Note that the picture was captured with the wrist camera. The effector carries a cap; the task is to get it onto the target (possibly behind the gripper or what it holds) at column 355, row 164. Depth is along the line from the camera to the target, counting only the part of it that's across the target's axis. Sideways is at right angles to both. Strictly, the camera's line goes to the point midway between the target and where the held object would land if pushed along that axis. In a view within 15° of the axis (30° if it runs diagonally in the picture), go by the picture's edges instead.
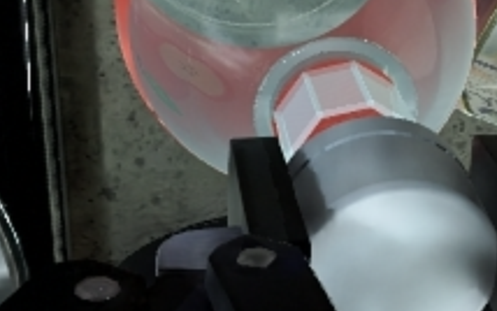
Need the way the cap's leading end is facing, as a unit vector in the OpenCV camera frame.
[-0.04, -0.40, 0.92]

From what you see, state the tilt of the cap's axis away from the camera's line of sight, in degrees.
34

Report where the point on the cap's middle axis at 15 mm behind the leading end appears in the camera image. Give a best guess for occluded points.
(390, 255)

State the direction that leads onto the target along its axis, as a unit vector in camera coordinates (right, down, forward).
[-0.04, -0.38, 0.92]

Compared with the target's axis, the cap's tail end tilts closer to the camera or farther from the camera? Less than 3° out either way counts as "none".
none

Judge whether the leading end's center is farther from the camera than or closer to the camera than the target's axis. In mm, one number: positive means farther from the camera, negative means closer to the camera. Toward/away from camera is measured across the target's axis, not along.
-5.8

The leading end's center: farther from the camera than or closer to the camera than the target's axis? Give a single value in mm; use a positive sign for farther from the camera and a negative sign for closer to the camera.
-5.8

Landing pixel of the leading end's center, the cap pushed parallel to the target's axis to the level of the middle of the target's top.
(345, 138)

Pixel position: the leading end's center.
(369, 200)

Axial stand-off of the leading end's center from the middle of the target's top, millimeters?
21.4 mm

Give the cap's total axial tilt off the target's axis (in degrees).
1
